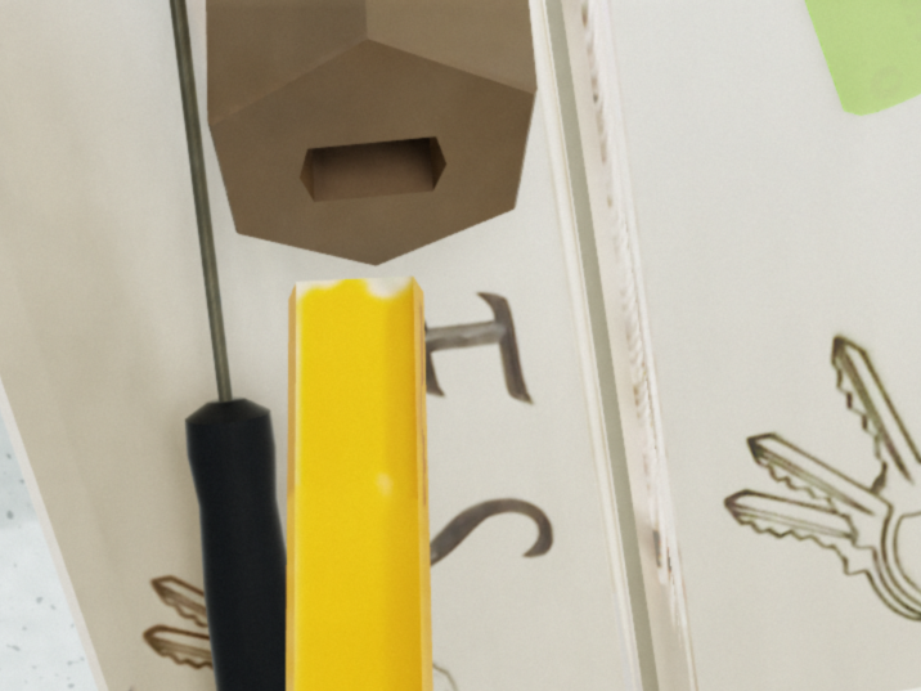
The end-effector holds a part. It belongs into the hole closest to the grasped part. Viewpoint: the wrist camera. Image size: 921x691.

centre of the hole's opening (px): [372, 170]

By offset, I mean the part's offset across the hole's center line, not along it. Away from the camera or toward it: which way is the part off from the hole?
toward

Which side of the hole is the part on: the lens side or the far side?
the lens side
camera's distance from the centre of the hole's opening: 15.9 cm

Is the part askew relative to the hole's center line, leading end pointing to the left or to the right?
right

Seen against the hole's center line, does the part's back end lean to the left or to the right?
left
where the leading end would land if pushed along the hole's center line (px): [347, 120]
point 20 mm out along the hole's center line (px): [379, 298]
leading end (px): [355, 295]
